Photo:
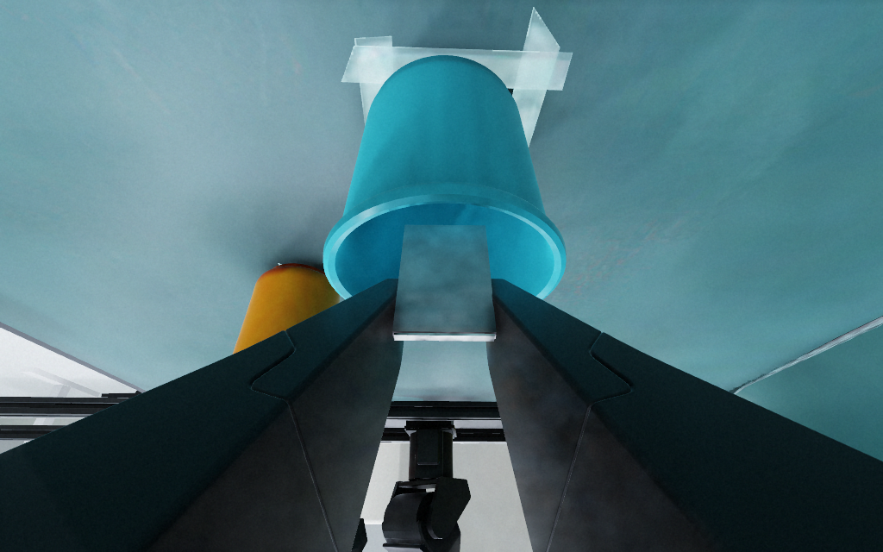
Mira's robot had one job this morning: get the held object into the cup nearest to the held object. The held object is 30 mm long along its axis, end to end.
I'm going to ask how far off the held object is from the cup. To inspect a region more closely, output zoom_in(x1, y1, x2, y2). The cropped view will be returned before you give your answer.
zoom_in(200, 0, 740, 540)
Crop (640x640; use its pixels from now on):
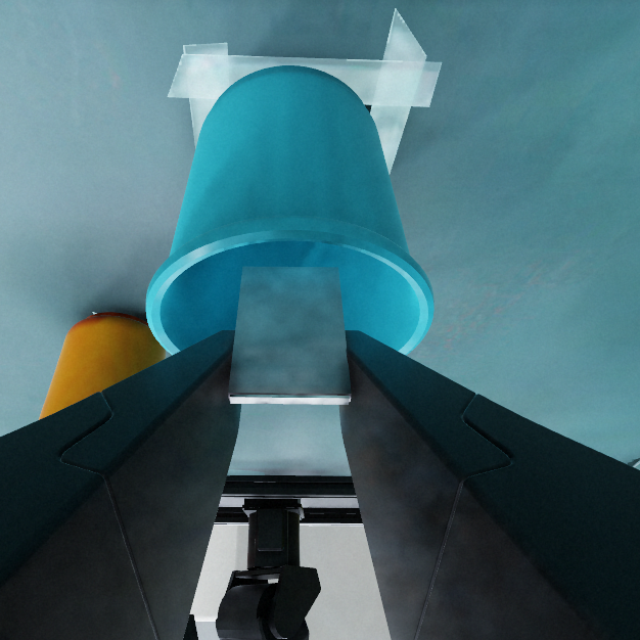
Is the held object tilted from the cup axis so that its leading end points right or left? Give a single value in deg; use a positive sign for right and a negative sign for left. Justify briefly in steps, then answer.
Leading end at (290, 314)
30 mm back along its center line: (289, 439)
If it were straight, that would be at (290, 452)
The difference has a component of 1.7 px left
At about 5.69 px/mm, that's 1.7 / 5.69 = 0.3 mm
Its tail end leans asin(0.3 / 30) = 1° that way, so its leading end points right
=> 1
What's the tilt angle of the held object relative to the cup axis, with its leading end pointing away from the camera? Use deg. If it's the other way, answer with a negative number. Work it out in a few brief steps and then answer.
If it were straight, the held object would be seen about 56° from end-on
It's seen about 45° from end-on
Its tail end leans 56 - 45 = 11° towards the camera, so its leading end points away from the camera
=> 11
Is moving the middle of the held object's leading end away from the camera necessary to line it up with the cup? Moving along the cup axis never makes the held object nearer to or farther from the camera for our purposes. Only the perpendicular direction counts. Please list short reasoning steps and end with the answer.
Leading end at (290, 314), cup at (289, 331)
Gap along the axis ≈ 3.9 mm
Pushed straight in, it lands at (290, 299)
Its miss has a component of 31.4 px towards the camera
Scale that way ≈ 2.4 px/mm
Offset = 31.4 / 2.4 = 13.1 mm
=> Yes
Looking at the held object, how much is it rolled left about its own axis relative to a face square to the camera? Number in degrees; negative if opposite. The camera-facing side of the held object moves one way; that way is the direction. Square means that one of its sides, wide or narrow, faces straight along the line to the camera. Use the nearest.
0
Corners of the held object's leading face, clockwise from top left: (242, 265), (338, 266), (328, 355), (250, 354)
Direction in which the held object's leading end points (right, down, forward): [0.01, -0.73, 0.68]
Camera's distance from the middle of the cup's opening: 11.3 cm
